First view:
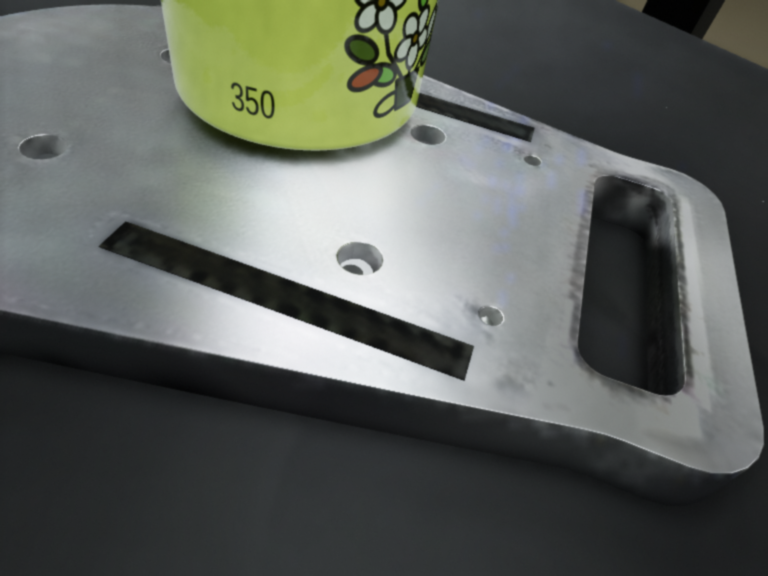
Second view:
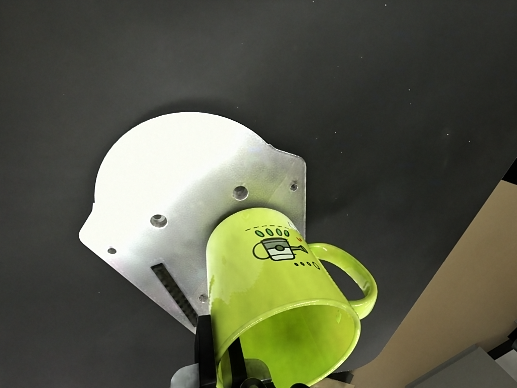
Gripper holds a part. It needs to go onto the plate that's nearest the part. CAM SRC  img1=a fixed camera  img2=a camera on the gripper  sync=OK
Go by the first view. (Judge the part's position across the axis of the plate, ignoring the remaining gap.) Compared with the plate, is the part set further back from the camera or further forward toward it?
Further back
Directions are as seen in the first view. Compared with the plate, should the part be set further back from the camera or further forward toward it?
Further forward
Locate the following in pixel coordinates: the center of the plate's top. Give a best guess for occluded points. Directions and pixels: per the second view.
[227, 264]
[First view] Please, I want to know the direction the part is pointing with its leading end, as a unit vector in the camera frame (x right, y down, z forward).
[-0.14, 0.67, 0.73]
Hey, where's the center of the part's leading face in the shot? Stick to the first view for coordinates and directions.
[300, 87]
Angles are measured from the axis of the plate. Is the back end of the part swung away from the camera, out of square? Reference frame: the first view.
Yes
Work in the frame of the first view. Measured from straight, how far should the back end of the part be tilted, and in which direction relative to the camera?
2°, toward the camera
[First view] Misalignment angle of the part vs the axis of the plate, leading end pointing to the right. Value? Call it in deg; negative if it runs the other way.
0
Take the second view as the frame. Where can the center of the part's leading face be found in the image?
[253, 246]
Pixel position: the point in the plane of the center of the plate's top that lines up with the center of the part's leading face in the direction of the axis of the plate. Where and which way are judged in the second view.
[251, 242]
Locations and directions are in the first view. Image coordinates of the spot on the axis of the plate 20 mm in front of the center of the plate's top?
[304, 99]
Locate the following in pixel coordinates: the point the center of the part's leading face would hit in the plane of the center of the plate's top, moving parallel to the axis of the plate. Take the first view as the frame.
[300, 102]
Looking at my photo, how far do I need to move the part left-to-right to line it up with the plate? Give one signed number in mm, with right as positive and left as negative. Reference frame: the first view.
+1 mm
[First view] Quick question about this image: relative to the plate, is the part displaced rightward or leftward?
It's displaced leftward.
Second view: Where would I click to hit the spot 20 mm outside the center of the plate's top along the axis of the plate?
[229, 280]
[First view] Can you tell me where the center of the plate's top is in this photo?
[302, 156]
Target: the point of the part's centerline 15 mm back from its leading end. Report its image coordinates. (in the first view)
[301, 45]
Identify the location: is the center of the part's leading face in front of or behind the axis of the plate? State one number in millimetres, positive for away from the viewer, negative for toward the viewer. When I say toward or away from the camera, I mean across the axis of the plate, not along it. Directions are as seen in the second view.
-18
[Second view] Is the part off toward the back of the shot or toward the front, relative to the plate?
Toward the front
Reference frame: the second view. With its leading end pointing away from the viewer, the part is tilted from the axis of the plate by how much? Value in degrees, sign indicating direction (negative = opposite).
1
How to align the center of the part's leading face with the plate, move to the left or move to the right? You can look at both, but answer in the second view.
left
